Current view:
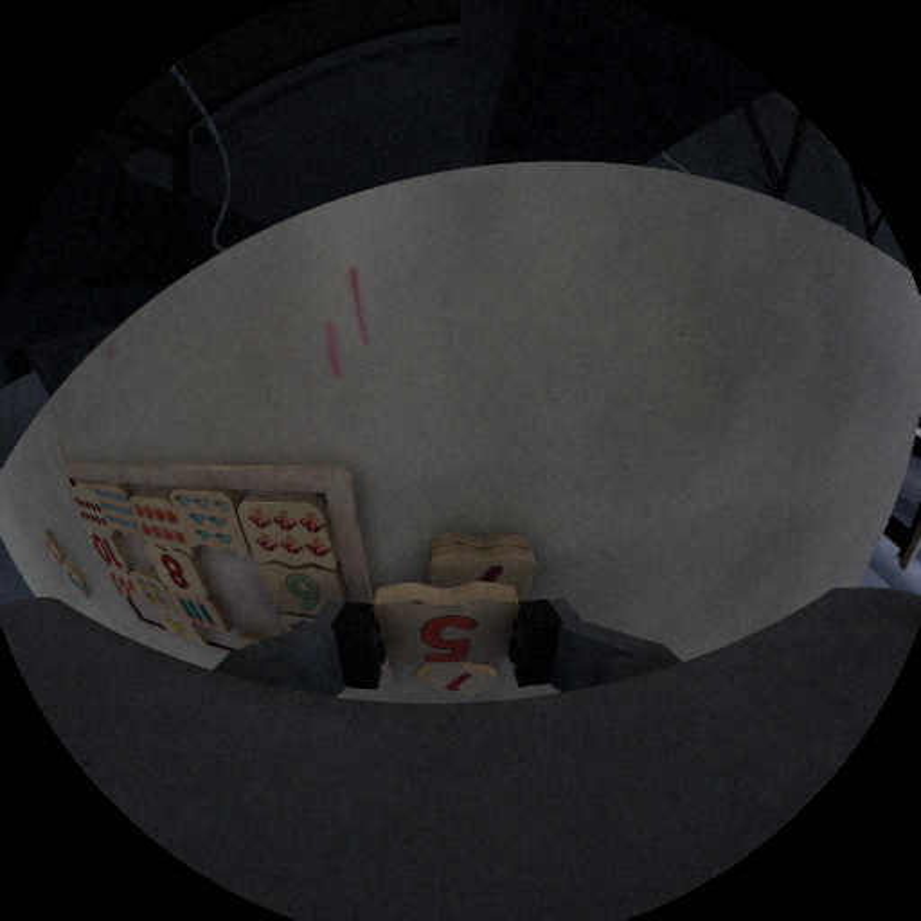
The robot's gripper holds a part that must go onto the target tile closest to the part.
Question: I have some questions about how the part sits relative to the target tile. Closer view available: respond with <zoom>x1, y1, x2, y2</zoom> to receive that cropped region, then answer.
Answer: <zoom>290, 440, 570, 720</zoom>
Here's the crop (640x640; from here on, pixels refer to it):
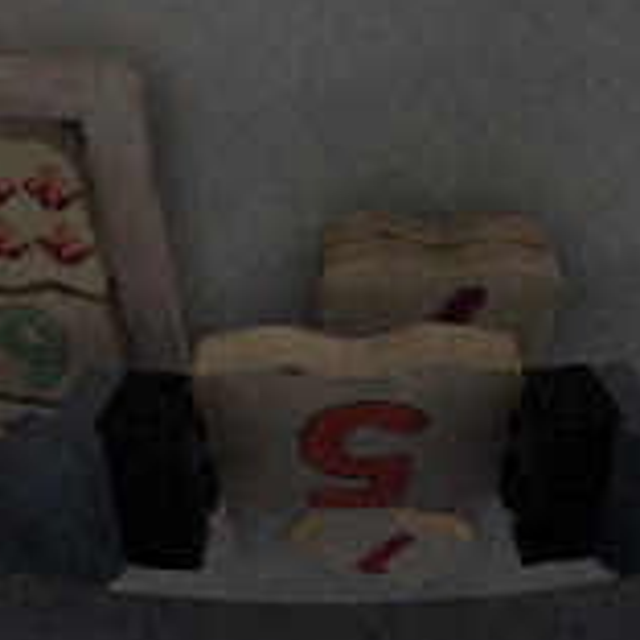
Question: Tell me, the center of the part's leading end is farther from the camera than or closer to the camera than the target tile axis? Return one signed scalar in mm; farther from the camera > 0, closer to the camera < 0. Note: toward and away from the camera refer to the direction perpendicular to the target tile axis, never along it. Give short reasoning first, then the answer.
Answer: Leading end at [357, 408], target tile at [437, 333]
Gap along the axis ≈ 24.5 mm
Pushed straight on, it lands at [358, 276]
Its miss has a component of 61.1 px closer to the camera
Scale that way ≈ 4.9 px/mm
Offset = 61.1 / 4.9 = 12.5 mm
=> -12.5
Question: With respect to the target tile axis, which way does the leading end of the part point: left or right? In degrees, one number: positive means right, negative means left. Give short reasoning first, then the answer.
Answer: Leading end at [357, 408]
10 mm back along its center line: [359, 475]
If it were straight, that would be at [357, 476]
The difference has a component of 2.4 px right
At about 9.17 px/mm, that's 2.4 / 9.17 = 0.3 mm
Its tail end leans asin(0.3 / 10) = 2° that way, so its leading end points left
=> -2
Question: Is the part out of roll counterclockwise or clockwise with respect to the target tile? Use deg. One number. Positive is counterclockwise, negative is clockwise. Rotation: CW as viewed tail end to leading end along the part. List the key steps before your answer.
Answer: Across its leading end, its midline runs from [208, 406] to [505, 401]
Matched to the target tile, that would run from [208, 401] to [504, 406]
So it's rolled about 3° counterclockwise
=> 3
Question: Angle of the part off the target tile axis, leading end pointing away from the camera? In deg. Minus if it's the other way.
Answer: 1
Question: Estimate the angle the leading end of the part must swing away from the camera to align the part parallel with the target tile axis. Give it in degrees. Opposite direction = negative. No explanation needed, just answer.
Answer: -1
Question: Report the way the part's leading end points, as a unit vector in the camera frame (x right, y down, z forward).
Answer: [-0.05, -0.38, 0.92]
